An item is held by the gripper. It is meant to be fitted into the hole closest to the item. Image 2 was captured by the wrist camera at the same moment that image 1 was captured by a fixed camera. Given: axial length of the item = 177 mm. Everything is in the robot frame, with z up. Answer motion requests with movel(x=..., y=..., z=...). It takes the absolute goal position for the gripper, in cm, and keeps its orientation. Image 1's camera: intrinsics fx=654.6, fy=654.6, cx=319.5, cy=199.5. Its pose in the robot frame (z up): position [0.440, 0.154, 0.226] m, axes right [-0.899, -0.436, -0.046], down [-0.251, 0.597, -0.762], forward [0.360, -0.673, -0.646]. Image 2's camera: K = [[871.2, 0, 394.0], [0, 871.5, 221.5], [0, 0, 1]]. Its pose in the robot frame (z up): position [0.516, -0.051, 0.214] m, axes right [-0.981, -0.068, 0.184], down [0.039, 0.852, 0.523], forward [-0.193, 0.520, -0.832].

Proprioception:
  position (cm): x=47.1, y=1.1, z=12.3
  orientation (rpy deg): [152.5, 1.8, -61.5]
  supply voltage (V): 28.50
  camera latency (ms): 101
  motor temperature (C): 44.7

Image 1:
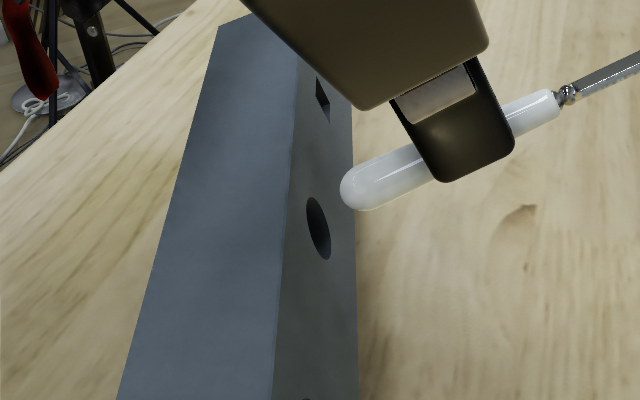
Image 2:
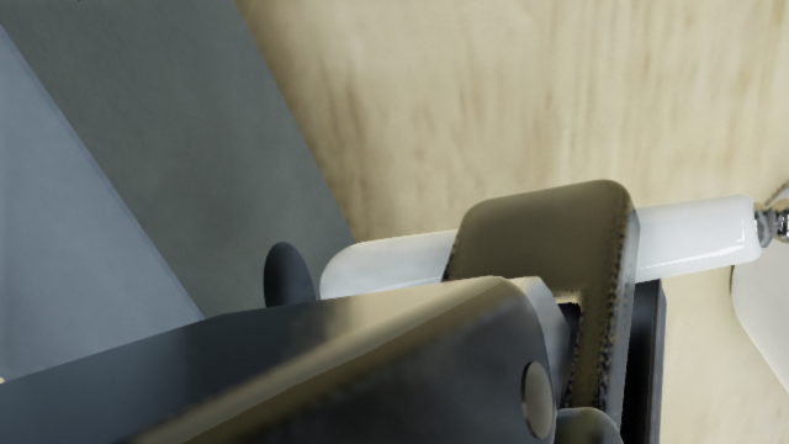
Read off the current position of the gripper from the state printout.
x=47.1, y=1.1, z=12.3
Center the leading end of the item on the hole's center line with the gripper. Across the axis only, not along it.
movel(x=46.8, y=1.4, z=11.8)
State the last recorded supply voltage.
28.50 V
